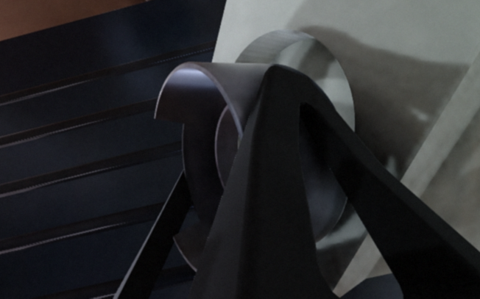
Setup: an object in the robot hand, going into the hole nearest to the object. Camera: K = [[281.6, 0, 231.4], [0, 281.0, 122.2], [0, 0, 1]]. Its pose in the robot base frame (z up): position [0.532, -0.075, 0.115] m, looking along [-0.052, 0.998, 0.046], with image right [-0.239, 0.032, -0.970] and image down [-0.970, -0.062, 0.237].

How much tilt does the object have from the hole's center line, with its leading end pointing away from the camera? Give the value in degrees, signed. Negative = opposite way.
-3

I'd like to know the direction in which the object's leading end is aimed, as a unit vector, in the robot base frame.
[-0.16, 0.59, -0.79]

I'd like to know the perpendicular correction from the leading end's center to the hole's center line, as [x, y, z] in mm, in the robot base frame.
[13.6, 3.2, -0.7]

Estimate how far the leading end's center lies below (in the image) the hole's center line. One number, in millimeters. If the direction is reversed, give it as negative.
14

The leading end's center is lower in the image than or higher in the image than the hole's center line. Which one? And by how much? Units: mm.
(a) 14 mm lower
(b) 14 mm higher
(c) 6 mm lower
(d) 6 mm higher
a

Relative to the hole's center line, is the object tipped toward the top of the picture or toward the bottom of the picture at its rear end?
Down

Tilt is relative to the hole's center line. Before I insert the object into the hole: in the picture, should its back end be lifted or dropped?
Lifted

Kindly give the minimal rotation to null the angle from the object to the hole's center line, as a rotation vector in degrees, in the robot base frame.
[3, 2, 1]

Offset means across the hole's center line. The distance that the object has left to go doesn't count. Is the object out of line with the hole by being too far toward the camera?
Yes

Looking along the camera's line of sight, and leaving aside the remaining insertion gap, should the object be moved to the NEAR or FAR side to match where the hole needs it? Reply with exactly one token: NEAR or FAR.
FAR

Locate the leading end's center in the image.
(271, 154)

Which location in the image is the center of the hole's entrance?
(271, 120)

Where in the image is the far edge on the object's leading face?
(224, 154)

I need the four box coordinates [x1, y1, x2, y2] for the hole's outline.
[220, 29, 354, 210]

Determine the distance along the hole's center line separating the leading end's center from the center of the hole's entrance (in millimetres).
4 mm

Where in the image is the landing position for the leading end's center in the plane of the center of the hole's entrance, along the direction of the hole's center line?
(277, 153)

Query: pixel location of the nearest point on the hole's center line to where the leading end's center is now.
(264, 120)
